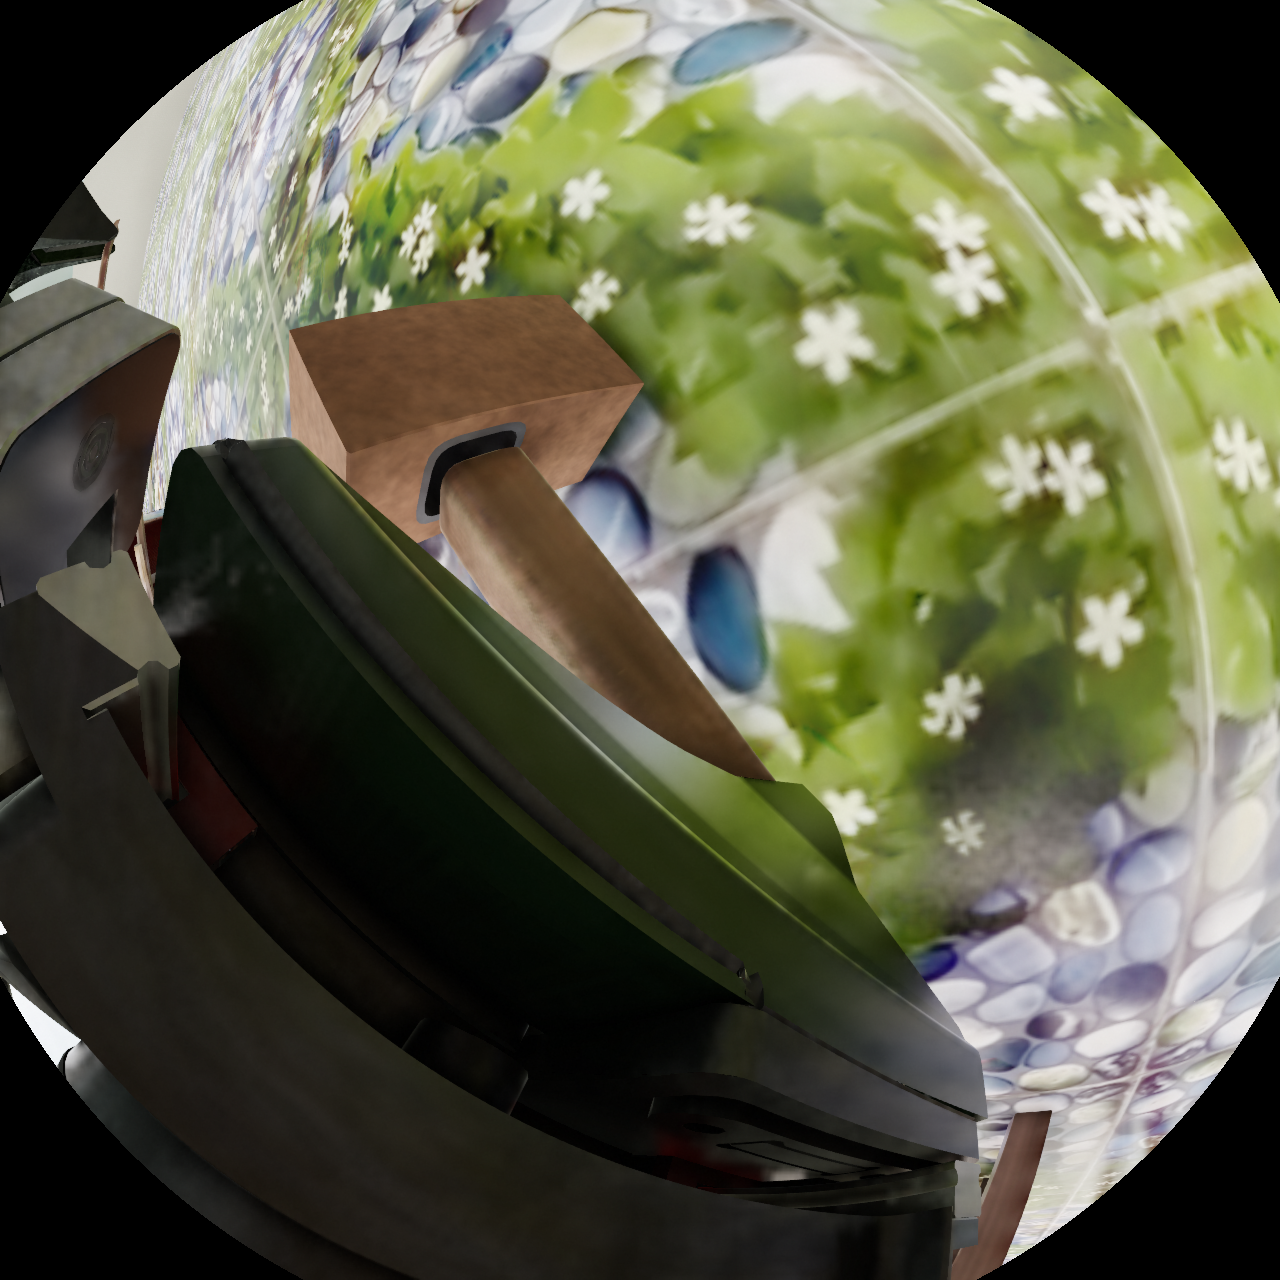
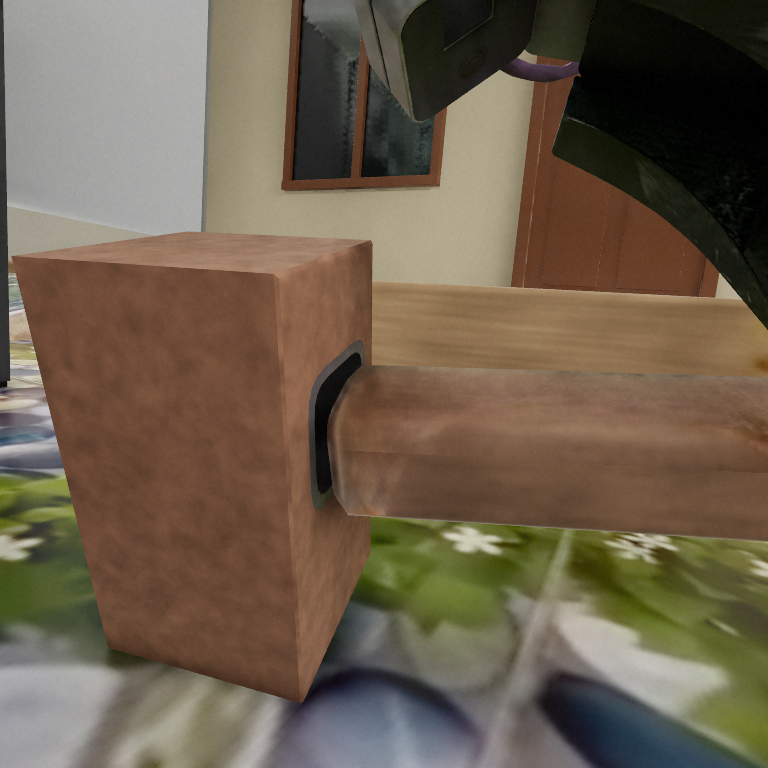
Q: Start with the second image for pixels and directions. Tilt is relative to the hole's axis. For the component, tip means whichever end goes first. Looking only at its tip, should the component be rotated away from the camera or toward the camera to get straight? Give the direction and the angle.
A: Away from the camera, 3.8°

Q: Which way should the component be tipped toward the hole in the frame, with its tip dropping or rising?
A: rising

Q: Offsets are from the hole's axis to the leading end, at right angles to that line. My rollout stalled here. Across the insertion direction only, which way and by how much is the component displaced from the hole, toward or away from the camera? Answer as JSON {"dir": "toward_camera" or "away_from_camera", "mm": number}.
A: {"dir": "toward_camera", "mm": 2.3}

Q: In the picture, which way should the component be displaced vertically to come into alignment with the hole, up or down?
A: Up
